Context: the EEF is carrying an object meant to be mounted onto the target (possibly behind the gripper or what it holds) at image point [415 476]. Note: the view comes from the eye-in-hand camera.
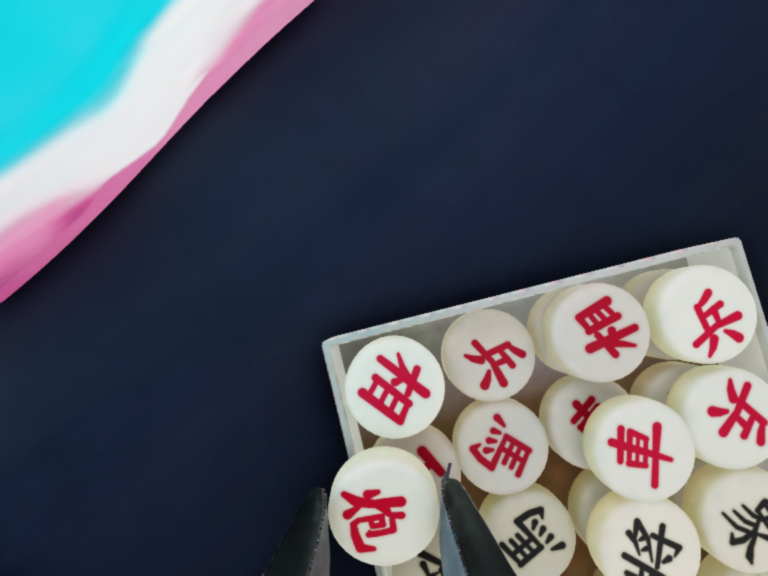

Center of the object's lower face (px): (383, 493)
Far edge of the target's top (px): (419, 524)
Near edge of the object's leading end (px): (379, 443)
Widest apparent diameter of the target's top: 95 px
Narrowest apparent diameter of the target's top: 92 px
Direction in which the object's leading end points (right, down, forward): [0.00, -0.09, 1.00]
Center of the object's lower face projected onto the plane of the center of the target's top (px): (383, 477)
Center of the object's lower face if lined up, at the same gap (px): (418, 492)
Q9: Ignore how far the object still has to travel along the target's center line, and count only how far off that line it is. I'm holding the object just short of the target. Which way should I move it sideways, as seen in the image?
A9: Right.
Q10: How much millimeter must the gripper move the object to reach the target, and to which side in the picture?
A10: 8.7 mm to the right
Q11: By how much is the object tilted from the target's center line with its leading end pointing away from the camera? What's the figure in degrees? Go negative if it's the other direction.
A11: -8.7
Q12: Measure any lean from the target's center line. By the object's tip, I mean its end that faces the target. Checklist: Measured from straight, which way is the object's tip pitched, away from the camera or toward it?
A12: The tip is pitched 8.7° toward the camera.
